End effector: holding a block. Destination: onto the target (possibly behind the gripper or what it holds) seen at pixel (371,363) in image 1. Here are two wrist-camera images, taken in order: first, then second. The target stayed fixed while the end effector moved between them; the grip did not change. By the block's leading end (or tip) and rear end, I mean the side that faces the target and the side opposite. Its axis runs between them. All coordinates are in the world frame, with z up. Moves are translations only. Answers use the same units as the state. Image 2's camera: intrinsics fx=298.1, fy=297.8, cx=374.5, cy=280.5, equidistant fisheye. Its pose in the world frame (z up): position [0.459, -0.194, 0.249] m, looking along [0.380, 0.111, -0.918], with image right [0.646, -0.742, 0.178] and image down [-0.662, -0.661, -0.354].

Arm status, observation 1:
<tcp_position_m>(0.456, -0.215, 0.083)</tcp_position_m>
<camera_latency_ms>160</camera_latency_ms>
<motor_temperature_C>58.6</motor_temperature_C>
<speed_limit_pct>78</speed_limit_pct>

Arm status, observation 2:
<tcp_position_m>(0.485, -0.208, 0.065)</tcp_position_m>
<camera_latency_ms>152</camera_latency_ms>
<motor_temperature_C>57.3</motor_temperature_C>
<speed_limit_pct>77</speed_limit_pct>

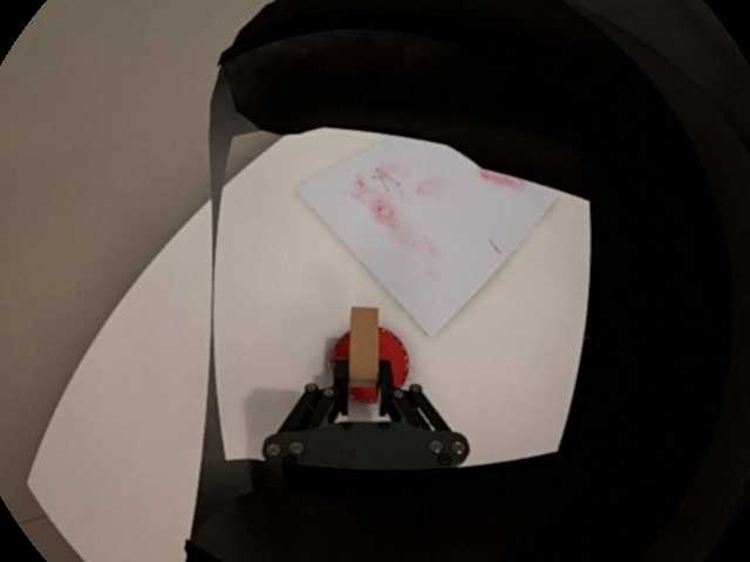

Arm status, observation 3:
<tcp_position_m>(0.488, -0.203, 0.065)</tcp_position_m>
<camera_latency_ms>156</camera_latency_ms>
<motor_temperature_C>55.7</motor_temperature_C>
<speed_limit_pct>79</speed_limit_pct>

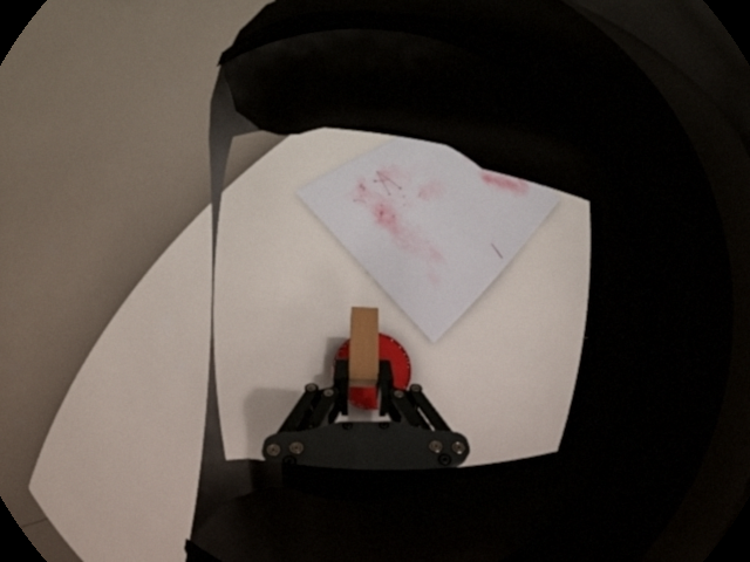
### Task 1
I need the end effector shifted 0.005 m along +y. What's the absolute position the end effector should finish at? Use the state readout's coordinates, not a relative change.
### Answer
(0.488, -0.198, 0.065)
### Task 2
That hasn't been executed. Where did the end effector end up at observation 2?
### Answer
(0.485, -0.208, 0.065)
